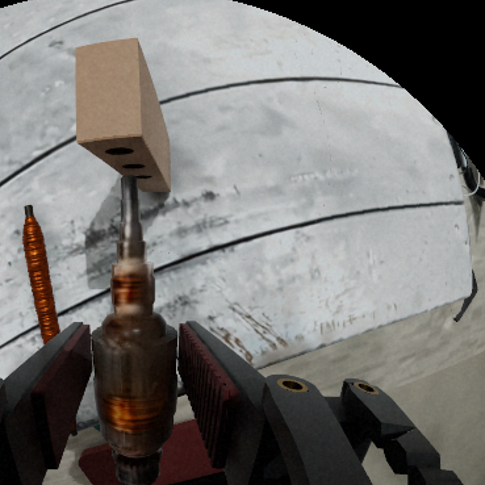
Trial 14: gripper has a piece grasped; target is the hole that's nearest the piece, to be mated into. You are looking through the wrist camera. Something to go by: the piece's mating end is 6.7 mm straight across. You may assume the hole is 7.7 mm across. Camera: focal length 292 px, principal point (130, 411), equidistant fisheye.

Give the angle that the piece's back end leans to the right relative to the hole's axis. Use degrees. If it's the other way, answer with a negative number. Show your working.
Leading end at (129, 176)
50 mm back along its center line: (133, 308)
If it were straight, that would be at (132, 308)
The difference has a component of 0.9 px to the right
At about 2.66 px/mm, that's 0.9 / 2.66 = 0.3 mm
Its back end leans asin(0.3 / 50) = 0° that way
Final answer: 0
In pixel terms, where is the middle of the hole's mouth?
(133, 166)
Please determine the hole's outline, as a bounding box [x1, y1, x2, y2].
[122, 163, 145, 168]
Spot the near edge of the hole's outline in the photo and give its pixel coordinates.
(133, 163)
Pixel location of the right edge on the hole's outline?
(145, 166)
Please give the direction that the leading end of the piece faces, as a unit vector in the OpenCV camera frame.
[-0.03, -0.83, -0.56]
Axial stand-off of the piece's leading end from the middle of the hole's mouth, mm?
2.9 mm
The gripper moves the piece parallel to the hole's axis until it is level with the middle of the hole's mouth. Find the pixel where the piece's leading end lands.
(128, 169)
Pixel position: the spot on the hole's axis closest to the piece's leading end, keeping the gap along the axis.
(133, 174)
